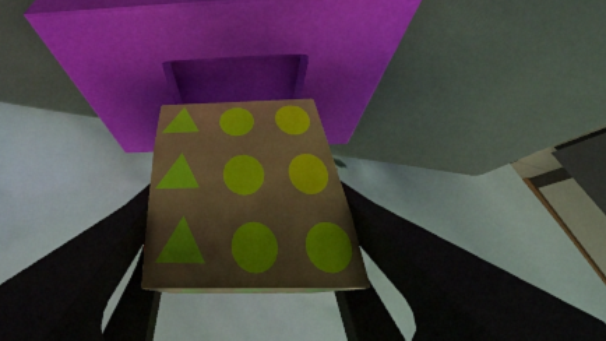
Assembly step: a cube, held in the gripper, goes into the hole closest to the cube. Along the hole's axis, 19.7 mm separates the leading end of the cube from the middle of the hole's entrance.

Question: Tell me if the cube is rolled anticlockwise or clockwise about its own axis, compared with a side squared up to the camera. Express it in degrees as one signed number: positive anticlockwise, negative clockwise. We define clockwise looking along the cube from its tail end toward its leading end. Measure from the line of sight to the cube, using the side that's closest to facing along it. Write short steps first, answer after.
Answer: Across its leading end, its midline runs from (177,139) to (303,135)
Square to the camera, that would run from (176,139) to (303,135)
So it's rolled about 1° anticlockwise
Answer: 1

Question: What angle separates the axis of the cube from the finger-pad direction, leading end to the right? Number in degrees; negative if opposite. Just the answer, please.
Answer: 0

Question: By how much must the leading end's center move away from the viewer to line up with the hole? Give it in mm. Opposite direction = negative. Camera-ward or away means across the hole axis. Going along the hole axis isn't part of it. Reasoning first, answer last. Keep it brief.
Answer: Leading end at (239,137), hole at (237,103)
Gap along the axis ≈ 19.7 mm
Pushed straight in, it lands at (237,103)
Its miss has a component of 0.2 px toward the viewer
Scale that way ≈ 1.24 px/mm
Offset = 0.2 / 1.24 = 0.2 mm
Answer: 0.2

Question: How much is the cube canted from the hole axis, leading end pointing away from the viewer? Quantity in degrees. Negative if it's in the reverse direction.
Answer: -3
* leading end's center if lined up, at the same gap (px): (238,137)
